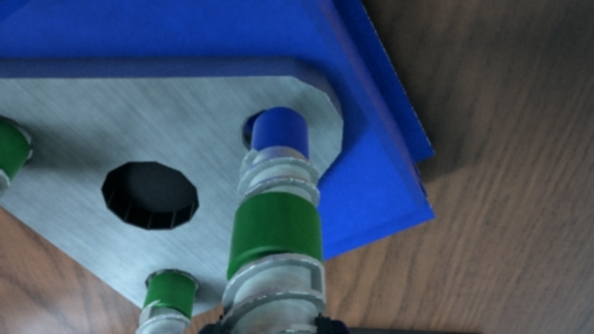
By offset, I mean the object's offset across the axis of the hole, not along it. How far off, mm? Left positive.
-2 mm
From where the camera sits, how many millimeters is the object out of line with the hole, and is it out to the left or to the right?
2 mm, to the right
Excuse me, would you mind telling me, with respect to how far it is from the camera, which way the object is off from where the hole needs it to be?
Too near the camera
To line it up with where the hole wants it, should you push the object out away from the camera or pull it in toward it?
Push out
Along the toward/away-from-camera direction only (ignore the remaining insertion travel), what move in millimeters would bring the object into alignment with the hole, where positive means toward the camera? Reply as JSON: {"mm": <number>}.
{"mm": -14}
